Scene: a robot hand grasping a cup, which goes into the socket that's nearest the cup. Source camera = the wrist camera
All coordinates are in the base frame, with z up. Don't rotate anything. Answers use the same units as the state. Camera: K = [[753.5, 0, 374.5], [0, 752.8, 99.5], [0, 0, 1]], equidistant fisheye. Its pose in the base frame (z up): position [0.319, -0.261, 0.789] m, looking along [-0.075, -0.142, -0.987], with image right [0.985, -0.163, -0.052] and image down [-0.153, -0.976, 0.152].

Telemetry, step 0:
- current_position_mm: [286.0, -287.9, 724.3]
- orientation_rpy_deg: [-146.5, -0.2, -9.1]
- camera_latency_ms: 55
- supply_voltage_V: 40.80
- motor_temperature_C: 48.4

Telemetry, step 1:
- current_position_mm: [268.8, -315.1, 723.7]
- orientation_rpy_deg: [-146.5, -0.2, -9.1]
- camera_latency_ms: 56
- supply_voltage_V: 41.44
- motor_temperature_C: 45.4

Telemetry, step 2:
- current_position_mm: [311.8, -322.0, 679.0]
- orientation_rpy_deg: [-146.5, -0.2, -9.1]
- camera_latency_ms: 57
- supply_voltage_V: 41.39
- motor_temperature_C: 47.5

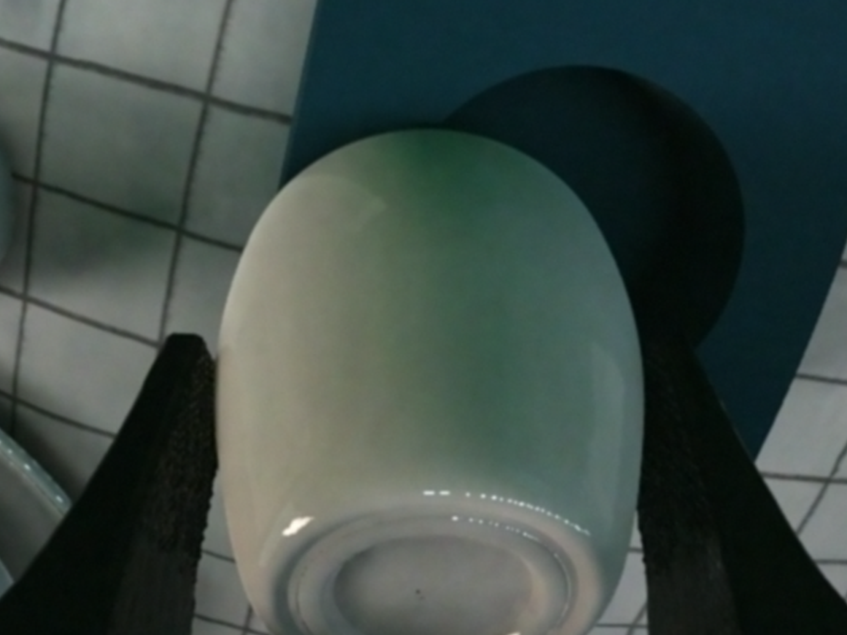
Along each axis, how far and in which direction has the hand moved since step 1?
[43.0, -6.9, -44.7]

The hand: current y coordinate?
-322.0 mm
